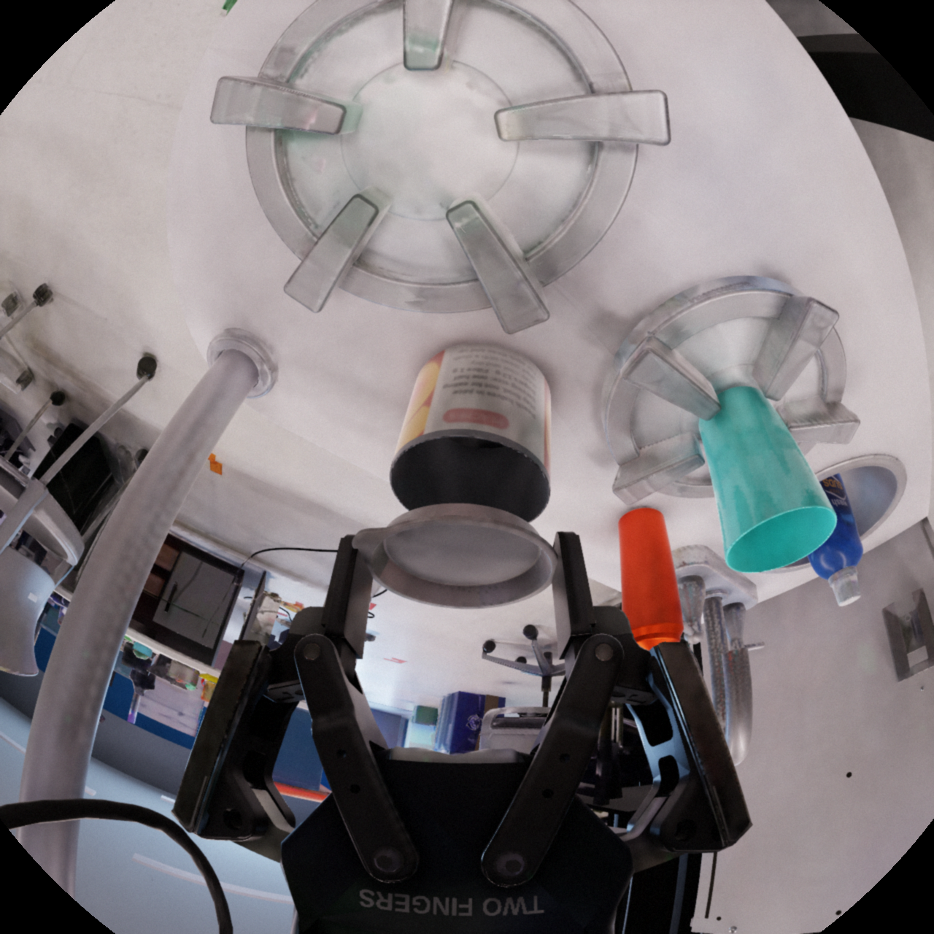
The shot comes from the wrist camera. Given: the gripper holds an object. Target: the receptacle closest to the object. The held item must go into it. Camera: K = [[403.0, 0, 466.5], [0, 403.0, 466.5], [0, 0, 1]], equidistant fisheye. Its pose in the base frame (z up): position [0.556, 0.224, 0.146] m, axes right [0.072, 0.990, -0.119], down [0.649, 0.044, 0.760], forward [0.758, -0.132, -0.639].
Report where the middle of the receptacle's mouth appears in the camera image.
[468, 492]

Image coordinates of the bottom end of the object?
[461, 550]

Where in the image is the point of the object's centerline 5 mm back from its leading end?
[461, 562]

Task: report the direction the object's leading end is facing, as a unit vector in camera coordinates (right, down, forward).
[0.04, -0.75, 0.66]

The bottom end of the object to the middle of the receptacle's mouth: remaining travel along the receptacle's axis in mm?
25.2 mm

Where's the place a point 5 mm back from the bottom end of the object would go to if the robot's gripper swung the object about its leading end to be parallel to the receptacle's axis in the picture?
[460, 562]

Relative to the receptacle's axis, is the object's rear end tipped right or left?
right

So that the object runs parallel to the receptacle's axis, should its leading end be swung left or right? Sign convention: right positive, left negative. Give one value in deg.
+4.7

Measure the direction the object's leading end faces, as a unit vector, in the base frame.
[0.02, -0.09, -1.00]

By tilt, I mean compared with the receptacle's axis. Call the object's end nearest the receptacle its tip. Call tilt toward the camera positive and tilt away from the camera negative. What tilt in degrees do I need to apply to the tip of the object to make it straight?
+1.8°

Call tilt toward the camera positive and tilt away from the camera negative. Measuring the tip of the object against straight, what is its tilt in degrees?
-1.8°

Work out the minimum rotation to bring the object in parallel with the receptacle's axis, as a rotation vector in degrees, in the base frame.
[5, 1, 0]

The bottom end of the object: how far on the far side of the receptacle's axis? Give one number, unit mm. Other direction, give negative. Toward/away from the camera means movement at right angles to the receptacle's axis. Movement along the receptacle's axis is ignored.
-0.2

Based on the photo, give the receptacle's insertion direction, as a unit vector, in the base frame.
[0.00, 0.00, -1.00]

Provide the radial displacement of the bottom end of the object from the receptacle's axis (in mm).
0.6 mm
